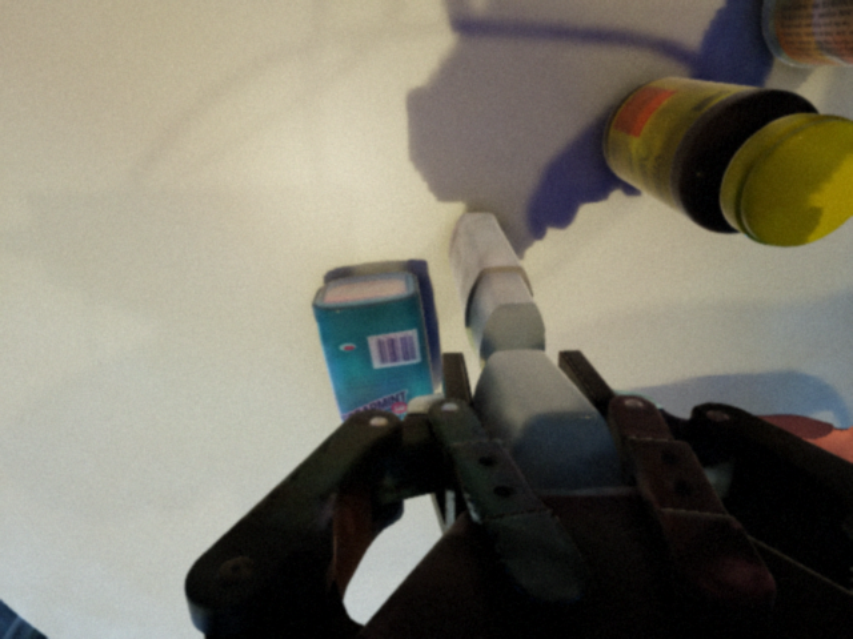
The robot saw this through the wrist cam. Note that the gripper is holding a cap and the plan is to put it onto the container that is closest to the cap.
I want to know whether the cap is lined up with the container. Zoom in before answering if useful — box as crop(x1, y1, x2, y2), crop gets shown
crop(360, 220, 720, 580)
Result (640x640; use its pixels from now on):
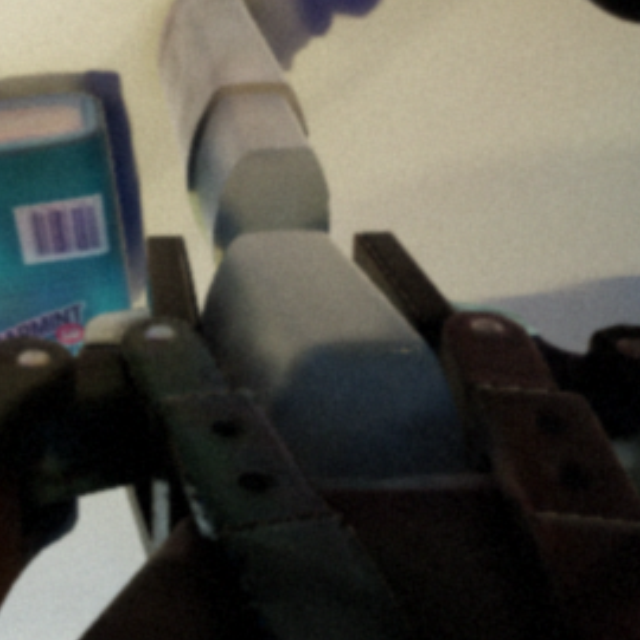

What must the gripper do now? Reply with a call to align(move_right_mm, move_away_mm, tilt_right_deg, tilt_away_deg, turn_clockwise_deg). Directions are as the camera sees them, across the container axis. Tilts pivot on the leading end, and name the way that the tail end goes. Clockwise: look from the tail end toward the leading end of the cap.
align(6.2, -1.0, -6, 15, 0)

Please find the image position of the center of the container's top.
[271, 231]

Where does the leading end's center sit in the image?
[277, 352]

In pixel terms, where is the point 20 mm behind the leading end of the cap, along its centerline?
[308, 411]

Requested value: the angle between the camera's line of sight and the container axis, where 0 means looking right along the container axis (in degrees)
36

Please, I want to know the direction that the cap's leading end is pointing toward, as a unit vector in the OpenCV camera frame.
[-0.05, -0.25, 0.97]

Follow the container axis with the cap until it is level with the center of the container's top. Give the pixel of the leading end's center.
[244, 244]

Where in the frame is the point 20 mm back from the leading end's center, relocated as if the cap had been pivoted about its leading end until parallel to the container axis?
[305, 439]

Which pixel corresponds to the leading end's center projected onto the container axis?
[310, 338]
